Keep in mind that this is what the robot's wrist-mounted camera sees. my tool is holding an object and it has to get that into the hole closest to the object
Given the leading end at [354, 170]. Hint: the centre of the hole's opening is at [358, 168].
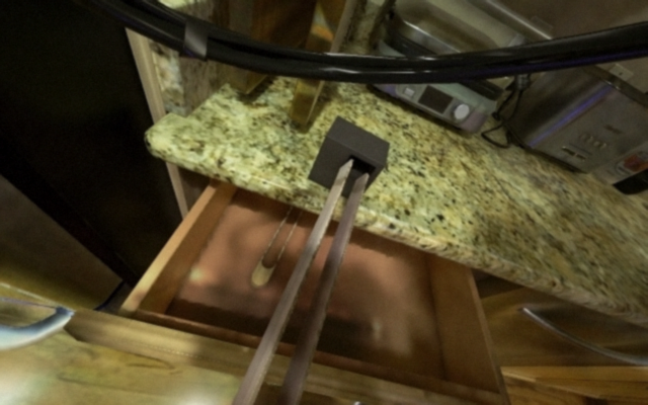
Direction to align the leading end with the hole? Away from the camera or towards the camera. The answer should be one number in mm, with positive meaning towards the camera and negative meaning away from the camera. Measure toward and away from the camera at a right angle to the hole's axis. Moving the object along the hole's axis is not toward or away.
+2.4
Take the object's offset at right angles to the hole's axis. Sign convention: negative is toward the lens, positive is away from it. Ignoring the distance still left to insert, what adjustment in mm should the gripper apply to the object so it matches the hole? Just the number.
-2.4
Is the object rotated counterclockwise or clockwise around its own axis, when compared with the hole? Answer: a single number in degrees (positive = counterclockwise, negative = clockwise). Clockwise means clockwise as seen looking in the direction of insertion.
-18
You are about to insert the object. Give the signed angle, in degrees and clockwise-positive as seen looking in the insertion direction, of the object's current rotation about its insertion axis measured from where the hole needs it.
+18°
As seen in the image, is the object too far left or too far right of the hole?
Too far left
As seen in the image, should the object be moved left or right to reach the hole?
Right
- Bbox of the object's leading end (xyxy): [340, 158, 369, 182]
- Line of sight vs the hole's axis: 37°
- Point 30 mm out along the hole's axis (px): [352, 187]
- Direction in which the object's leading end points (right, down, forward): [0.32, -0.69, 0.65]
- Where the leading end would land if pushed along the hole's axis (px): [355, 169]
